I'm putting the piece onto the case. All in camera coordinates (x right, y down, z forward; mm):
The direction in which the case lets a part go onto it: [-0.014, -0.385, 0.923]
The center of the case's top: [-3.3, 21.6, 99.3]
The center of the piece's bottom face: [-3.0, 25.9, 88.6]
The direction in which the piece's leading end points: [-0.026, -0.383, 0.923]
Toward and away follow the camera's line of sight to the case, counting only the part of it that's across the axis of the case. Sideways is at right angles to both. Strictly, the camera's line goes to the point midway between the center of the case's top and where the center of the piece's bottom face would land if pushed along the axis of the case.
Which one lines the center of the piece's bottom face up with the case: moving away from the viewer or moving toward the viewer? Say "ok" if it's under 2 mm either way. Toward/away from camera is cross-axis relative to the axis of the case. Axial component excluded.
ok
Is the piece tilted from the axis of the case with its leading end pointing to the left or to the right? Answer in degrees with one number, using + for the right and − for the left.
-1
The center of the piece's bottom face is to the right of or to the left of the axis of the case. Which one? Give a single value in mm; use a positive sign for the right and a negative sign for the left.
+0.1
